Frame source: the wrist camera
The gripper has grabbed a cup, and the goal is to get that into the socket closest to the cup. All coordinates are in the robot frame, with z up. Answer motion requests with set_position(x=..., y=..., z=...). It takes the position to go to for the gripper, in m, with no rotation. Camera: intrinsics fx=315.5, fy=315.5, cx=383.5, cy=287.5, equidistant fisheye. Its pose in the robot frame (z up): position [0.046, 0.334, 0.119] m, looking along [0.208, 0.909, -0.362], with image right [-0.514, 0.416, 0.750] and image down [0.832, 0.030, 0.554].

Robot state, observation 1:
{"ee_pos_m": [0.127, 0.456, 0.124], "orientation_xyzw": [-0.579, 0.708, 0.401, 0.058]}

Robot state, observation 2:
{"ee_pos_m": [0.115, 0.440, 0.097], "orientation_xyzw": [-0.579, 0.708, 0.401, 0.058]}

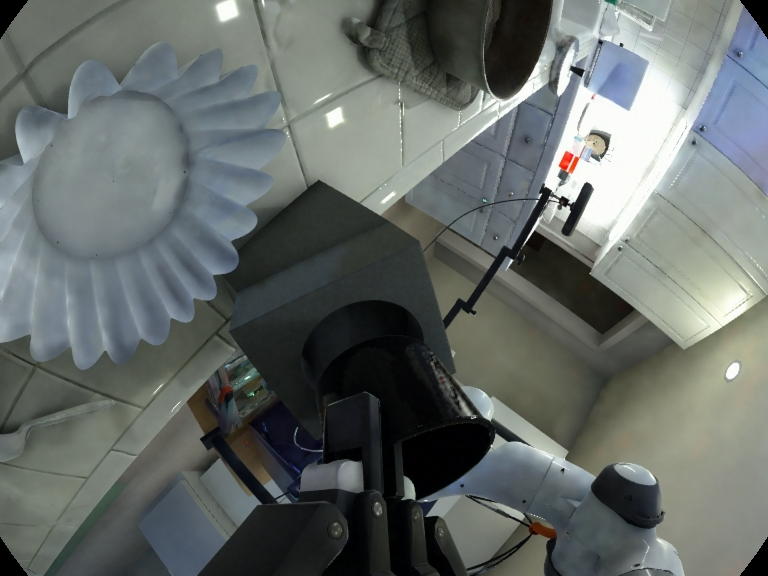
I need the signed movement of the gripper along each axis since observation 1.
[-0.012, -0.016, -0.027]
